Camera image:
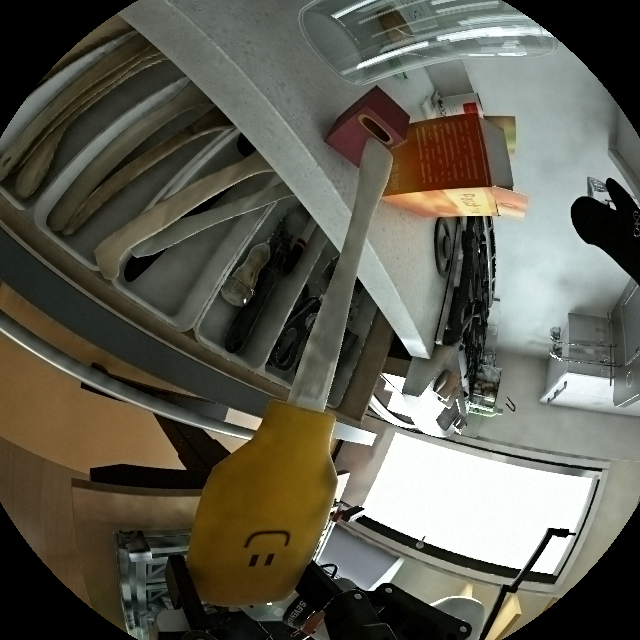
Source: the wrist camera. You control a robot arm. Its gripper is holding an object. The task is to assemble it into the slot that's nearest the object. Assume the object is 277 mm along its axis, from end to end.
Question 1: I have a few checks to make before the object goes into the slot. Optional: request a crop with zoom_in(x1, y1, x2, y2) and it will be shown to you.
zoom_in(280, 80, 440, 240)
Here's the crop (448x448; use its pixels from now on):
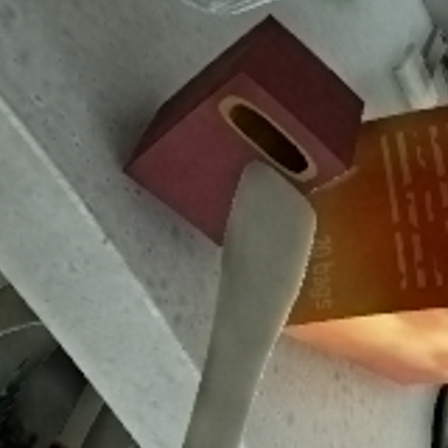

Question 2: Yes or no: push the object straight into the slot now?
No. Tilt the object's rear end 3 degrees away from the camera, pivoting on its leading end. Move the object 6.8 mm left and 6.8 mm towards the camera. Then slide it straight in.
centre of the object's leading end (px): (283, 187)
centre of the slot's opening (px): (269, 139)
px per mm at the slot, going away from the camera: 3.2
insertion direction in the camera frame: [0.31, -0.93, 0.20]
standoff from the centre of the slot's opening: 8.9 mm
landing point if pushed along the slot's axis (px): (289, 168)
